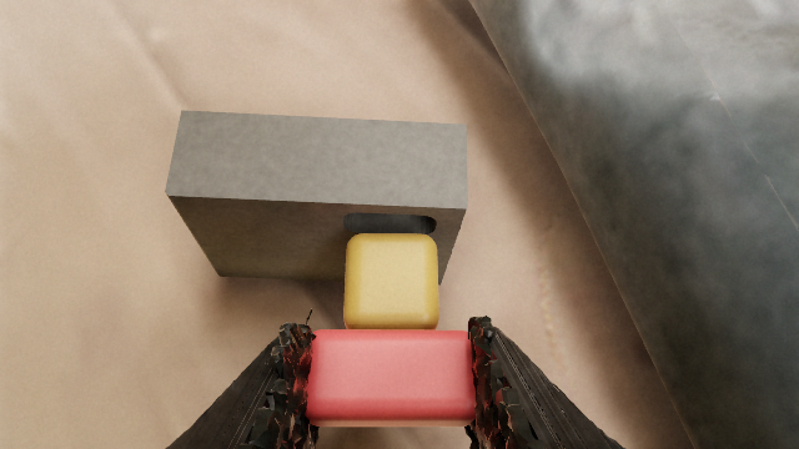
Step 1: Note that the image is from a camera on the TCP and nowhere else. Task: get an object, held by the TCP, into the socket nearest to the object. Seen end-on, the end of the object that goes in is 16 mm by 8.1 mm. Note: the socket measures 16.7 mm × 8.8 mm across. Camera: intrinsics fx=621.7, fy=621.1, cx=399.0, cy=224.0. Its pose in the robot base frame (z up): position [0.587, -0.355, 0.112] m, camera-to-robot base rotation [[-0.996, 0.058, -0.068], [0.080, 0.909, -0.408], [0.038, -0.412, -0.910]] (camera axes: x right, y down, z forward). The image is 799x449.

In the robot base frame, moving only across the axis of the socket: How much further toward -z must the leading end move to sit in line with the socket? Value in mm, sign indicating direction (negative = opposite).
-1.8

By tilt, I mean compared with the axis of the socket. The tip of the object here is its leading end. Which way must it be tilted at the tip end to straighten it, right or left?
right

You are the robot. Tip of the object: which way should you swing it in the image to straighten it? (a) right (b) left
a

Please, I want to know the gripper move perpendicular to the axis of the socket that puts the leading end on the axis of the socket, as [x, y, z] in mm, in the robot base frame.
[0.5, -0.1, 1.8]

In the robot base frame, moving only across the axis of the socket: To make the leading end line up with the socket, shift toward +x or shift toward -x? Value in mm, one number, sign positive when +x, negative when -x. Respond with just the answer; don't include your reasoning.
+0.5

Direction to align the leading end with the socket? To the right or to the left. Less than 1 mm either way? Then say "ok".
ok

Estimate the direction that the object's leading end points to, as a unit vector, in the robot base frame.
[-0.08, -0.99, -0.07]

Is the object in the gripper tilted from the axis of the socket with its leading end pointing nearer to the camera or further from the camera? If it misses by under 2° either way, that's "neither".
Further

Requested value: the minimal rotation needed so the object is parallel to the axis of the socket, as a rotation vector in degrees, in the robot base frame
[-4, 0, -2]
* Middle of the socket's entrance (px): [389, 224]
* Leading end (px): [391, 237]
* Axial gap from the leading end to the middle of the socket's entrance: 1.8 mm
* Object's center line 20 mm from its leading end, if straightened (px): [388, 348]
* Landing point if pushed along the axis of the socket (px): [391, 228]
